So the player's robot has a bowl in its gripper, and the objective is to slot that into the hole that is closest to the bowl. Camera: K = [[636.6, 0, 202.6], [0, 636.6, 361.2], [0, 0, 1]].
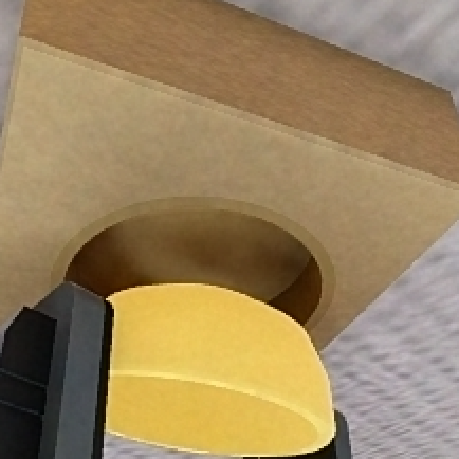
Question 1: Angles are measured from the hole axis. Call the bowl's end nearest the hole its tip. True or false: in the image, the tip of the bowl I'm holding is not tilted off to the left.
True

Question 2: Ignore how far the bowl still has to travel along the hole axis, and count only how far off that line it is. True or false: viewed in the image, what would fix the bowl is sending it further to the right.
False

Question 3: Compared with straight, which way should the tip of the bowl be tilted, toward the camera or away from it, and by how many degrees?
Away from the camera, 11°

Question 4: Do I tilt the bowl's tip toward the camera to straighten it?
No.

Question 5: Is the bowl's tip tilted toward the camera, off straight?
Yes.
